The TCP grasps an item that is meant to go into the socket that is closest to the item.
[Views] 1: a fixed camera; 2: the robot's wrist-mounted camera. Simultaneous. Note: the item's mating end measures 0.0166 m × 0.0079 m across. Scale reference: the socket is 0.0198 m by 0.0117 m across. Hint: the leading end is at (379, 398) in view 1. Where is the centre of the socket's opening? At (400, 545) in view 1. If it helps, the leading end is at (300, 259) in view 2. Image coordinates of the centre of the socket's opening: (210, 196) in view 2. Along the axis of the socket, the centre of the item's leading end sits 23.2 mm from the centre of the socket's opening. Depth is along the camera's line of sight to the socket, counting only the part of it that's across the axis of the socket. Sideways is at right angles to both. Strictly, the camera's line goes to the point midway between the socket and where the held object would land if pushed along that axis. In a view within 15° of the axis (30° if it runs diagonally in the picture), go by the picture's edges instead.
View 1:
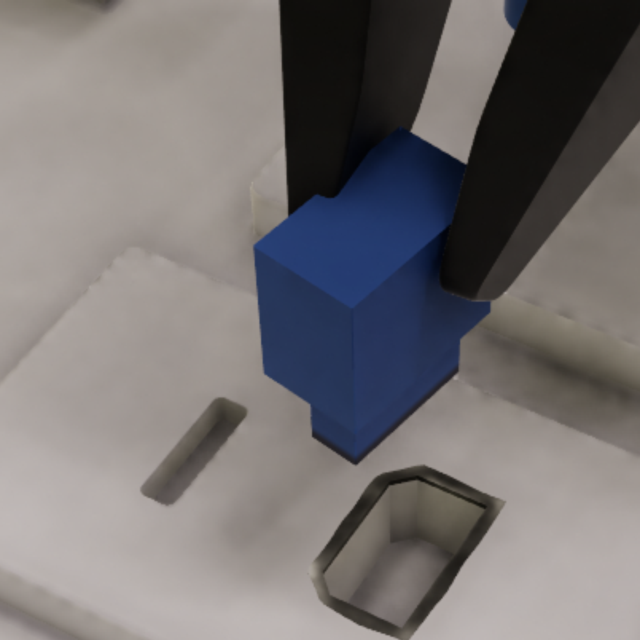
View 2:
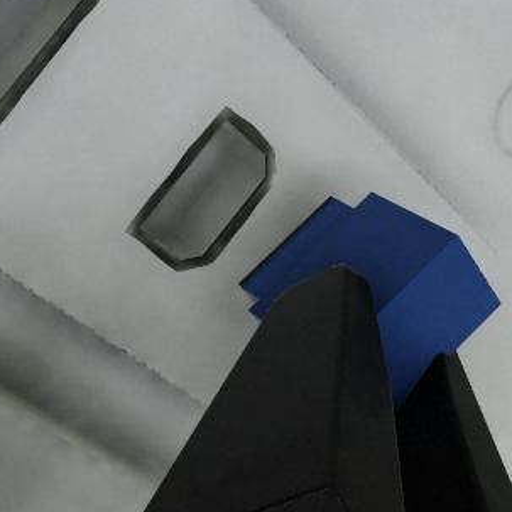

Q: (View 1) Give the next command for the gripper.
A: Turn the item 10.4° counterclockwise, as seen from its rear end. Shift the item 2.1 mm right. Then push it straight in.
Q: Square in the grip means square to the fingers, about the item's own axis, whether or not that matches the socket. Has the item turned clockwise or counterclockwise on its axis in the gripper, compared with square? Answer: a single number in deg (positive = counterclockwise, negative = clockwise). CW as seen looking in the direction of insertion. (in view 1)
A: -14.2
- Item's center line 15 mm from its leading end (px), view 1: (377, 297)
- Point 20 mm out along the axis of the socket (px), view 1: (400, 426)
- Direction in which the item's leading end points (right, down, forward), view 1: [-0.01, 0.57, 0.82]
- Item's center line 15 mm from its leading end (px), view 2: (362, 300)
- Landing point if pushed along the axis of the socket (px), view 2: (221, 204)
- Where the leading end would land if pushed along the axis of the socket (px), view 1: (381, 538)
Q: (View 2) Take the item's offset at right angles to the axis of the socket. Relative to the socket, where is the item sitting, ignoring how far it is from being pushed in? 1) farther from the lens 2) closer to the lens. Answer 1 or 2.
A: 1
